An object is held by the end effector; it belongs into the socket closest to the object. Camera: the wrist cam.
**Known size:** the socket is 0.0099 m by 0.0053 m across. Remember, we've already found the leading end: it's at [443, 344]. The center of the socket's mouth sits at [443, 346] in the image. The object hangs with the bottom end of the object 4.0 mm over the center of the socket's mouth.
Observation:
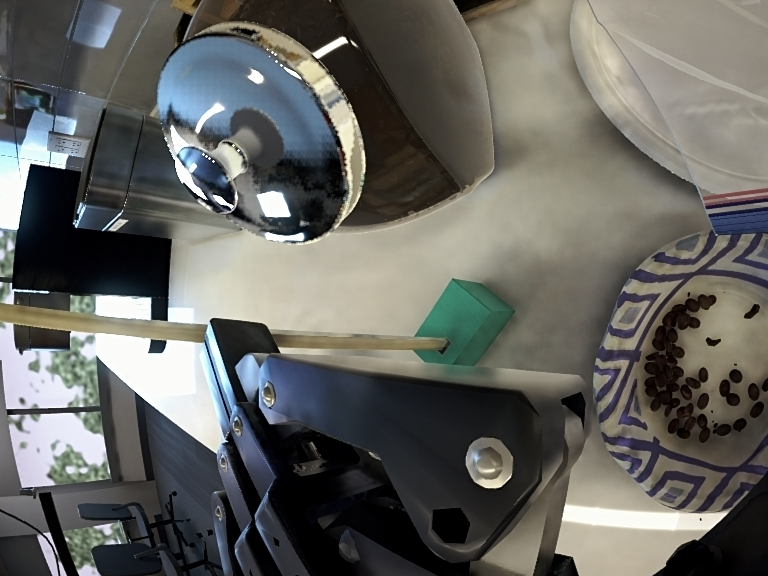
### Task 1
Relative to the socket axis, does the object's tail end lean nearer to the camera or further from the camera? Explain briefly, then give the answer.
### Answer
If it were straight, the object would be seen about 30° from end-on
It's seen about 34° from end-on
Its tail end leans 34 - 30 = 4° further from the camera, so its leading end points nearer to the camera
=> Further
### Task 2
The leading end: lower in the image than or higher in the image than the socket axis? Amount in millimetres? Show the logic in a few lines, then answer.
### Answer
Leading end at [443, 344], socket at [443, 346]
Gap along the axis ≈ 4.0 mm
Pushed straight in, it lands at [446, 343]
Its miss has a component of 2.2 px toward the top of the picture
Scale that way ≈ 1.67 px/mm
Offset = 2.2 / 1.67 = 1.3 mm
=> 1.3 mm higher
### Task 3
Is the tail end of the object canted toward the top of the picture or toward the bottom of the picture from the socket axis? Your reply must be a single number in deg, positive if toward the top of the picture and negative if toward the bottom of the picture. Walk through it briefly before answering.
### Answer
Leading end at [443, 344]
50 mm back along its center line: [384, 343]
If it were straight, that would be at [391, 351]
The difference has a component of 8.9 px toward the top of the picture
At about 2.09 px/mm, that's 8.9 / 2.09 = 4.3 mm
Its tail end leans asin(4.3 / 50) = 5° that way, so its leading end points toward the bottom of the picture
=> 5
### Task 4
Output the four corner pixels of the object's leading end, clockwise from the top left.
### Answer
[444, 337], [448, 340], [441, 350], [438, 347]
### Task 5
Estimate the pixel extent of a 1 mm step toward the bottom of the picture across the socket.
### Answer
1.7
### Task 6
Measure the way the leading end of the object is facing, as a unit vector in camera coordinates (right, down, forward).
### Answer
[0.68, 0.12, 0.72]
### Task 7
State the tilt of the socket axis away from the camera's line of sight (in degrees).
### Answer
30
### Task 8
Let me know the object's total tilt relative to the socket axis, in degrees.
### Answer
6
